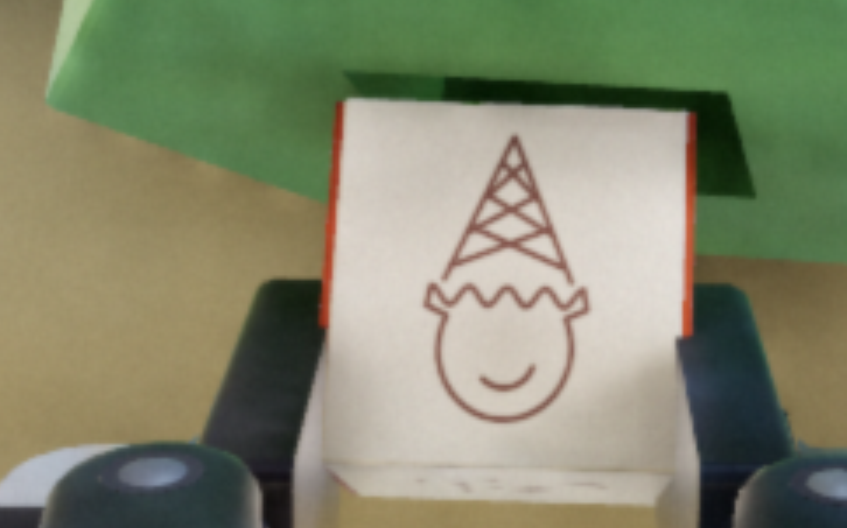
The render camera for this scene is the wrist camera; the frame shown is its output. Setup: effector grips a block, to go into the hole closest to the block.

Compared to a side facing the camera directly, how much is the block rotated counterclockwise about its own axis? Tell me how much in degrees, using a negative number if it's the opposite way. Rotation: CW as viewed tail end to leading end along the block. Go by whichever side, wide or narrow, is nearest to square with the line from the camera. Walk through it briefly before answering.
Across its leading end, its midline runs from (355, 145) to (686, 156)
Square to the camera, that would run from (355, 143) to (686, 157)
So it's rolled about 2° counterclockwise
So: 2

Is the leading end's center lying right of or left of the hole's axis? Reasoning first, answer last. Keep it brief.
Leading end at (521, 150), hole at (564, 139)
Gap along the axis ≈ 1.4 mm
Pushed straight in, it lands at (523, 135)
Its miss has a component of 41.3 px left
Scale that way ≈ 11.98 px/mm
Offset = 41.3 / 11.98 = 3.4 mm
So: left

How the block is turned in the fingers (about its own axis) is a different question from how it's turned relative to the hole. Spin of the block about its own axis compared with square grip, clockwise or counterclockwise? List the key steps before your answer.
Across its leading end, its midline runs from (355, 145) to (686, 156)
Square in the fingers, that would run from (355, 143) to (686, 157)
So it's rolled about 2° counterclockwise
So: counterclockwise

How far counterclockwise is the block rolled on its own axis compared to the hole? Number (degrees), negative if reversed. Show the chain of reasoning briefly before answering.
Across its leading end, its midline runs from (355, 145) to (686, 156)
Matched to the hole, that would run from (360, 151) to (686, 149)
So it's rolled about 9° clockwise
So: -9
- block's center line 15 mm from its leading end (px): (513, 329)
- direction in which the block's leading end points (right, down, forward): [0.03, -0.96, 0.28]
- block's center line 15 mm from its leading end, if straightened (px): (500, 327)
